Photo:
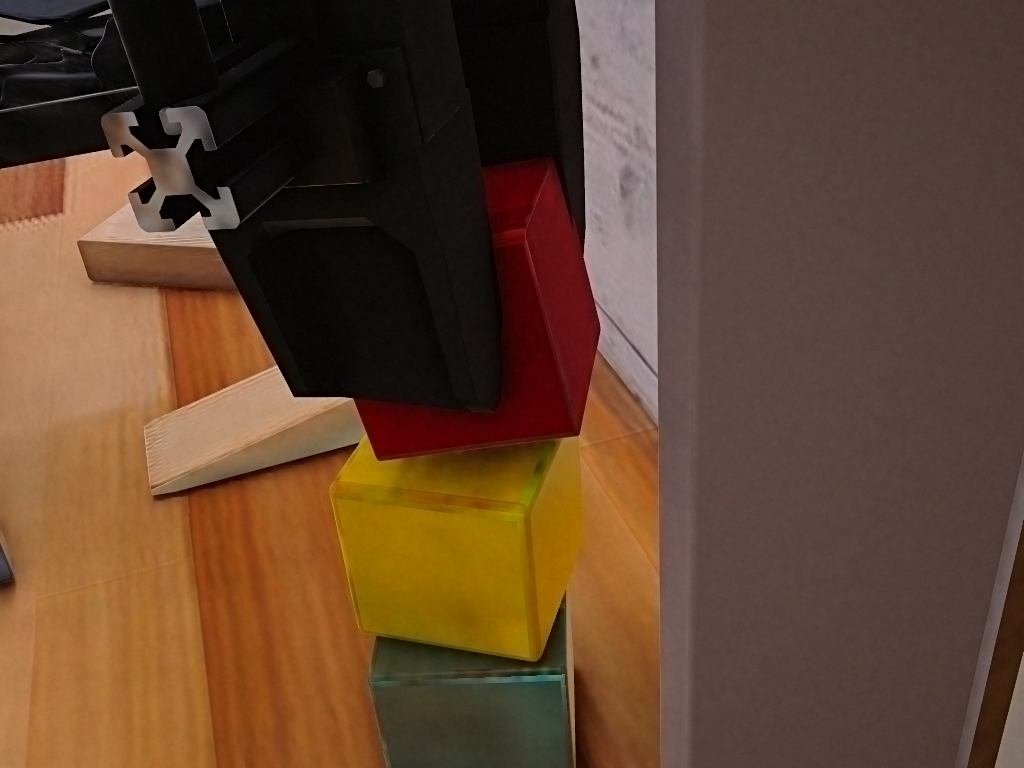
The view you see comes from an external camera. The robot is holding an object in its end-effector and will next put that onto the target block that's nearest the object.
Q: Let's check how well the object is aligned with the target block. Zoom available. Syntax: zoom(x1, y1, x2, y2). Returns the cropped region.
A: zoom(170, 110, 770, 710)
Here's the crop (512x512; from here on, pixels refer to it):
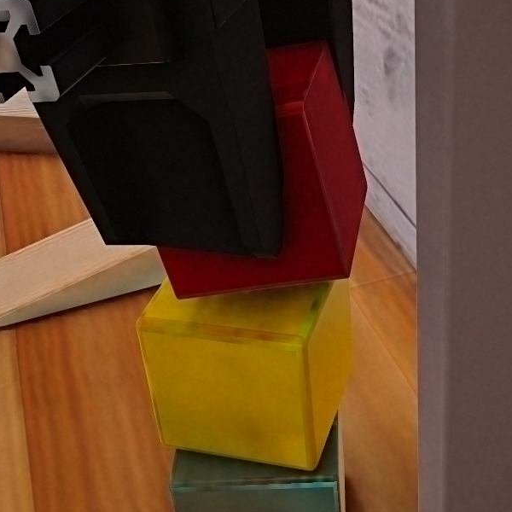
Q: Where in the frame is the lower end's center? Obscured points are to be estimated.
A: [278, 241]
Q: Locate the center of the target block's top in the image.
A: [245, 279]
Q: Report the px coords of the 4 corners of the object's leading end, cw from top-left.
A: [220, 209], [368, 186], [349, 281], [177, 303]
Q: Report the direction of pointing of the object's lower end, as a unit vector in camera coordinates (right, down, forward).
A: [0.26, 0.84, 0.47]
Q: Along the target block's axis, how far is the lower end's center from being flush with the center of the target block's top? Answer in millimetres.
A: 6 mm
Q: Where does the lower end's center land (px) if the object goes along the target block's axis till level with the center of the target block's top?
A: [281, 273]
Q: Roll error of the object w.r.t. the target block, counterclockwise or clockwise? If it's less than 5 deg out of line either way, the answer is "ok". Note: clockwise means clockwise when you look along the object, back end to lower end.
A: Counterclockwise
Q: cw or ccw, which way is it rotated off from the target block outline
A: ccw
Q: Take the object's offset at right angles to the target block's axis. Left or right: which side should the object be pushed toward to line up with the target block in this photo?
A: left
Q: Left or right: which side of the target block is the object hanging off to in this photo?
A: right
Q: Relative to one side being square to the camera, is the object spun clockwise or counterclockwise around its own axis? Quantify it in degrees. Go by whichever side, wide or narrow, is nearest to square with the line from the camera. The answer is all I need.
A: Clockwise, 19 deg
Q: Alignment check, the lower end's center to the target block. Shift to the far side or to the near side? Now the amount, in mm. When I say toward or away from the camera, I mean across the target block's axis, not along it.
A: 0 mm
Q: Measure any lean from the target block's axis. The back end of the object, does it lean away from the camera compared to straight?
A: Yes
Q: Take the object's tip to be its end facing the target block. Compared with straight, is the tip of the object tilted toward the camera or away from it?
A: The tip is tilted 4° toward the camera.
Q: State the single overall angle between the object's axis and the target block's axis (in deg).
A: 11 deg
